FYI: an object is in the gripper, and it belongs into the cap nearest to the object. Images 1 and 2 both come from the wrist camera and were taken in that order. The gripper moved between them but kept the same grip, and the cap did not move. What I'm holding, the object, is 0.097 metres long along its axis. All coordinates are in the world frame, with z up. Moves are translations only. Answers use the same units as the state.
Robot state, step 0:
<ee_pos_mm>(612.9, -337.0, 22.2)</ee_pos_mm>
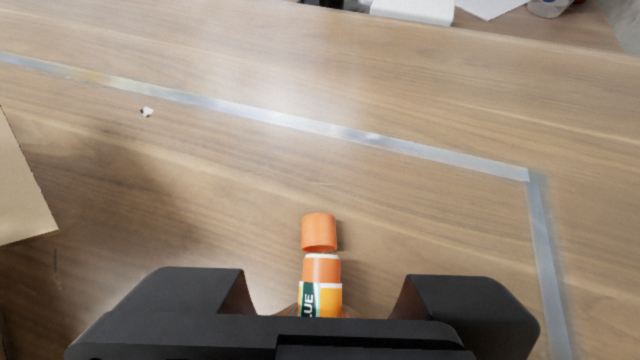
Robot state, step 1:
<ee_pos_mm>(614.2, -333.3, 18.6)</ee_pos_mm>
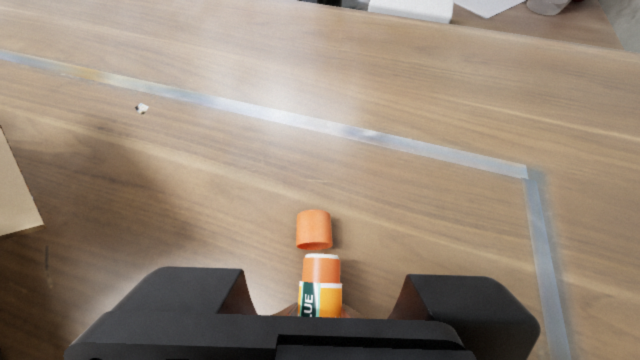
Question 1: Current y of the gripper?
-333.3
